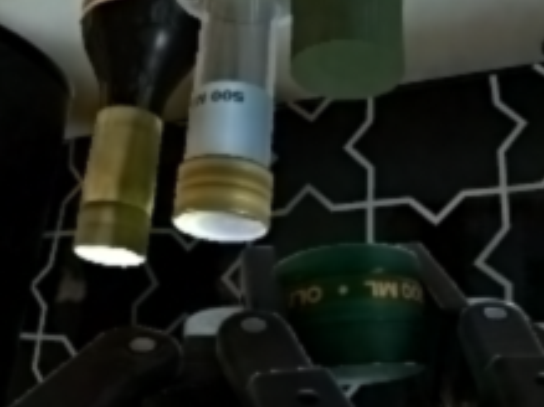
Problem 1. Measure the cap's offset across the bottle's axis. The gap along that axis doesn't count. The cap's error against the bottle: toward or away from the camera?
Away

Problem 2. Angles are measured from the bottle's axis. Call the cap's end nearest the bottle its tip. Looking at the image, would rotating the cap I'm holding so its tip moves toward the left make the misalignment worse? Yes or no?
Yes

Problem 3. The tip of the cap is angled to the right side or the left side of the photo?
It is angled to the left side.

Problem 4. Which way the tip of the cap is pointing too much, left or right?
It points too much to the left.
